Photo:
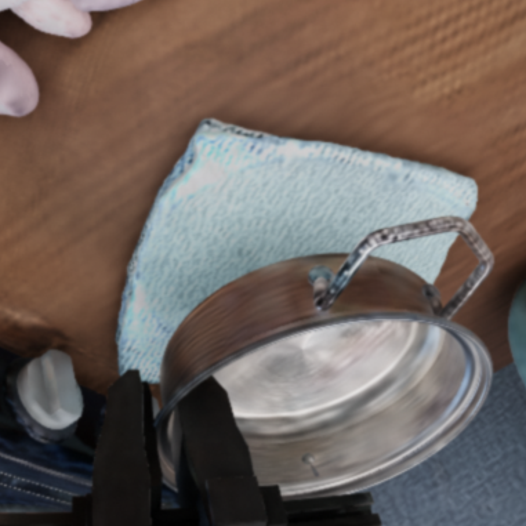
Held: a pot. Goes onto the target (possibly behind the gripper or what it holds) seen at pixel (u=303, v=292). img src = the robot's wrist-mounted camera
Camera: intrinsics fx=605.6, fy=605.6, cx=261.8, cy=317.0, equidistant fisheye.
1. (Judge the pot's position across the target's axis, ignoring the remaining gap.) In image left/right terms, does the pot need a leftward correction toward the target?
No
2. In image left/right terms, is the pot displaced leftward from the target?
Yes
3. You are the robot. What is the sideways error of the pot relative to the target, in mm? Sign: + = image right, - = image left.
-7.4 mm
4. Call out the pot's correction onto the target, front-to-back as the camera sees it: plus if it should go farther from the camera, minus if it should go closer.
+16.6 mm
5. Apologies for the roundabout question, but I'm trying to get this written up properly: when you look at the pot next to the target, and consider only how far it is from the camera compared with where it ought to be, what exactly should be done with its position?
Move it farther from the camera
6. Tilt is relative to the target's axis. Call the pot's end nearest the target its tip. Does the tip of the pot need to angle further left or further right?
Further left
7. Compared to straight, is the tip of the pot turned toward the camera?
No
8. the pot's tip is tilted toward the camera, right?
no
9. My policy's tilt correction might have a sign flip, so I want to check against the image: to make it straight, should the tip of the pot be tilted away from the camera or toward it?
The tip should be tilted toward the camera.
